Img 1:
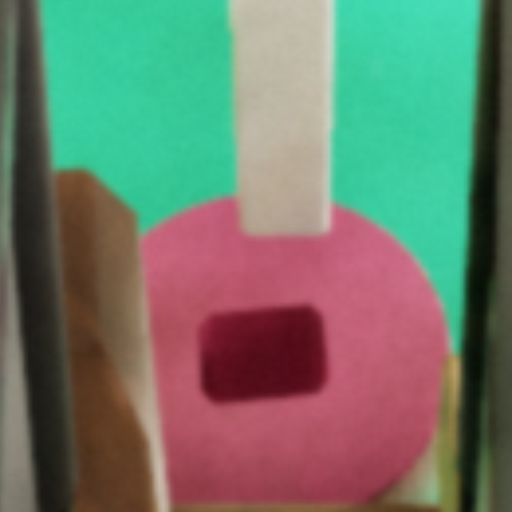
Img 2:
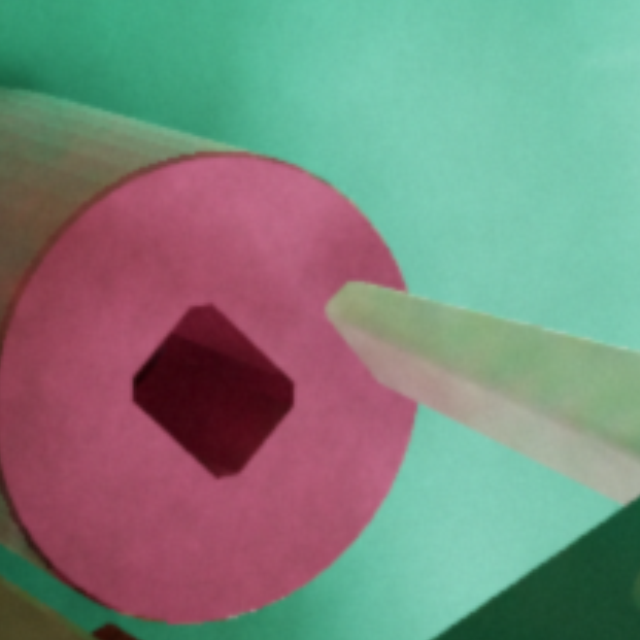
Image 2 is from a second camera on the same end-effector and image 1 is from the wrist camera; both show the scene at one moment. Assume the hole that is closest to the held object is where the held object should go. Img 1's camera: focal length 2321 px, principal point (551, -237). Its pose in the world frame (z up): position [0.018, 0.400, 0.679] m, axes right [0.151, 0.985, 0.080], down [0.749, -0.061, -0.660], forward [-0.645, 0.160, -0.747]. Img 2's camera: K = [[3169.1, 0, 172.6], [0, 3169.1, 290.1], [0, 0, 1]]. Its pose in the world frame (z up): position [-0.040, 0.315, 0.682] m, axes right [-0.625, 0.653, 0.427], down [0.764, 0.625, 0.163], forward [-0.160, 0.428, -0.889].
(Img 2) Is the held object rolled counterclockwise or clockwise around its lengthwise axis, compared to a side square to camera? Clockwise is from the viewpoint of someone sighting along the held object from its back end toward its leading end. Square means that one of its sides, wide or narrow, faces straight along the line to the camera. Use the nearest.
clockwise
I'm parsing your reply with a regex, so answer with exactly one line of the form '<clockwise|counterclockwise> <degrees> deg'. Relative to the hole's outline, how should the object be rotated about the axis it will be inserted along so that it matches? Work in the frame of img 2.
counterclockwise 6 deg
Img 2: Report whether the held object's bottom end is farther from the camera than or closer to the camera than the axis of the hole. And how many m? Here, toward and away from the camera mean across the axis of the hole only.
0.0049 m farther
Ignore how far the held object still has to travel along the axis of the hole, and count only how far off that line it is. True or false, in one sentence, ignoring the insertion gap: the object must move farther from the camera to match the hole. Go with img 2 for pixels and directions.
False, it must not move farther from the camera.
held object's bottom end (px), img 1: (284, 222)
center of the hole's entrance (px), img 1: (263, 353)
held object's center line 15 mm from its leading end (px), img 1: (283, 118)
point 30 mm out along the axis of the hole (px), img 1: (257, 148)
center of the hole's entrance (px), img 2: (214, 391)
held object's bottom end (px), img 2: (364, 330)
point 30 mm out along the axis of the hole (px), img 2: (463, 500)
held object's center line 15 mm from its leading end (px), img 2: (493, 377)
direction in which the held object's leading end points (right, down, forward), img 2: [-0.43, -0.16, 0.89]
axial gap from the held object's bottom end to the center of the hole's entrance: 0.0057 m
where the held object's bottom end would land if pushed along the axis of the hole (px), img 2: (320, 314)
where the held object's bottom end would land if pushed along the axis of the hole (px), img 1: (285, 258)
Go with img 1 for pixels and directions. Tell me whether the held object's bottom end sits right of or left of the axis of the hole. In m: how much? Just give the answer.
0.0019 m right
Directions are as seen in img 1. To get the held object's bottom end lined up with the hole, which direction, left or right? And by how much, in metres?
0.0019 m left
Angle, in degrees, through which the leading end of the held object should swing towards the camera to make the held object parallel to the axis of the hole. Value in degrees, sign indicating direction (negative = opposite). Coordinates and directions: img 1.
0
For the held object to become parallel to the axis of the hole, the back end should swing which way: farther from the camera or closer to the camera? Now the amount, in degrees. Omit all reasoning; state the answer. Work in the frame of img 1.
0°
